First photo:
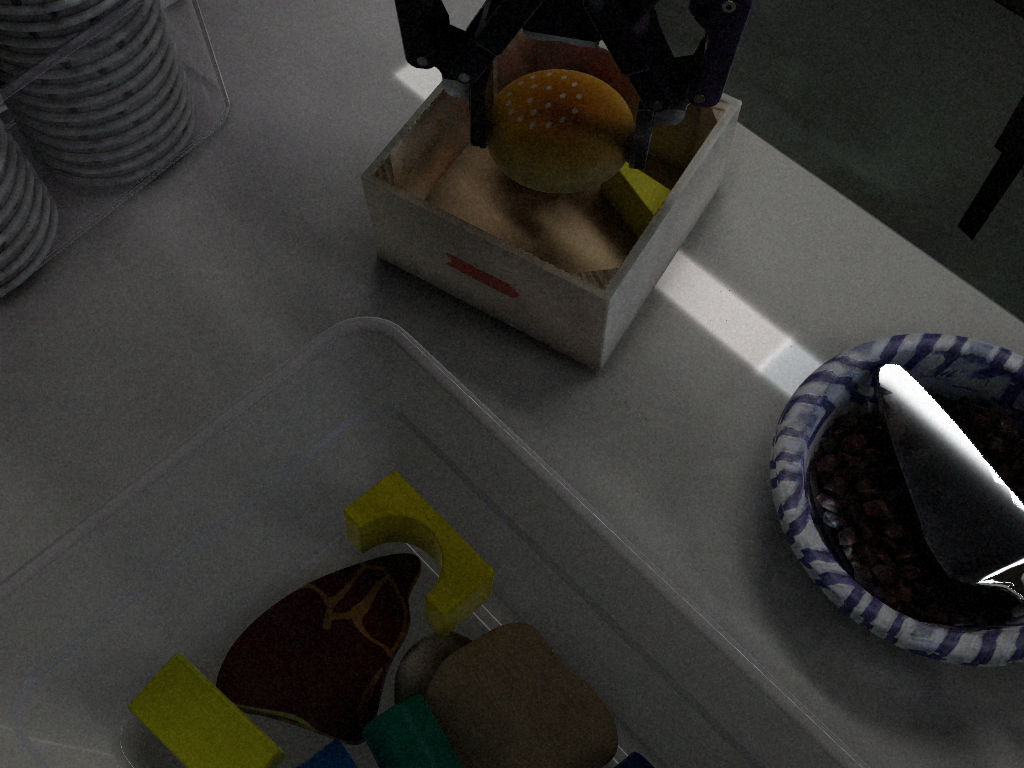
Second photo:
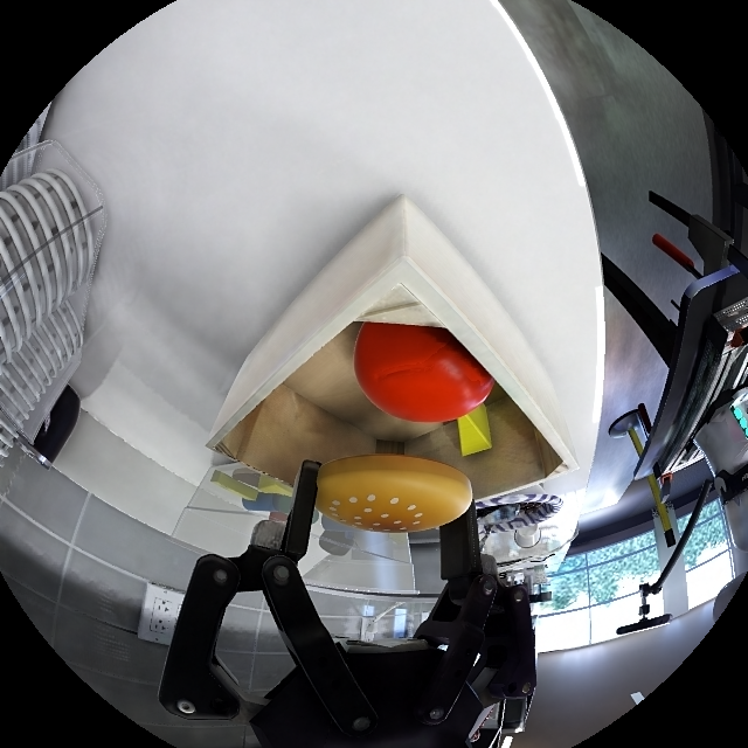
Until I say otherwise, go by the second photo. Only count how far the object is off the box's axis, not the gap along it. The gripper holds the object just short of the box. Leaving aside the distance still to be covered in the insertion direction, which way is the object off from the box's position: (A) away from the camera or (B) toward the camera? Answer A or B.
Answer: A
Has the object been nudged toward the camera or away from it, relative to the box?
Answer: Away from it
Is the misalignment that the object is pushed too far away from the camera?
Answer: Yes
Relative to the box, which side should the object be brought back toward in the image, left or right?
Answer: Left
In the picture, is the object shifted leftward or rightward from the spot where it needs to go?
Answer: It's shifted rightward.
